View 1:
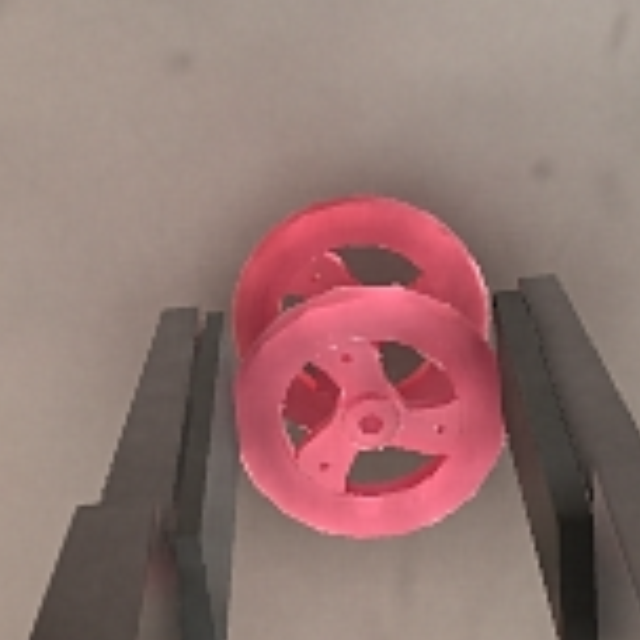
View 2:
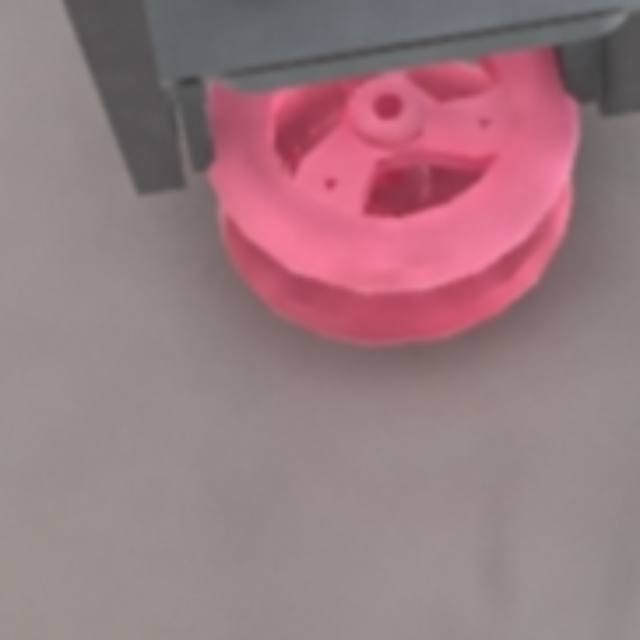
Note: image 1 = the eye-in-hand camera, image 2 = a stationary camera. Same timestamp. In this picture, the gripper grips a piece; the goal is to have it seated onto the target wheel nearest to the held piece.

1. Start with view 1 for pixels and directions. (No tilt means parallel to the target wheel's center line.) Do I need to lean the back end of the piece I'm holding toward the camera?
Yes.
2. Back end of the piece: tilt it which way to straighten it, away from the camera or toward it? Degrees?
Toward the camera, 8°
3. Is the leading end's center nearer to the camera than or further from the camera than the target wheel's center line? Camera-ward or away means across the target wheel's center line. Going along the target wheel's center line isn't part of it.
further
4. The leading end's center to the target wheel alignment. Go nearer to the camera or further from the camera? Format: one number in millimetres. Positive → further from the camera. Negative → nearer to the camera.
-5.1
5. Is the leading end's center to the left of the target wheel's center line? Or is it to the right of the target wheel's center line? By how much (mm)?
right, 0.4 mm
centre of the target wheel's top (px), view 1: (360, 327)
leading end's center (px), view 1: (369, 402)
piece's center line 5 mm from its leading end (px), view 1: (371, 425)
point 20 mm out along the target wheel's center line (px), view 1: (364, 389)
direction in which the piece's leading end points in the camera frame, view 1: [-0.02, -0.34, 0.94]
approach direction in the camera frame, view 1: [0.00, -0.21, 0.98]
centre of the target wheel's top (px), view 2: (391, 176)
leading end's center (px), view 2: (391, 140)
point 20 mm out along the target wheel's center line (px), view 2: (369, 20)
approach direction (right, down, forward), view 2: [0.11, 0.70, 0.70]
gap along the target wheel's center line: 10.7 mm
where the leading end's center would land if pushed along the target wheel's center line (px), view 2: (403, 222)
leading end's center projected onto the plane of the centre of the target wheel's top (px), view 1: (366, 368)
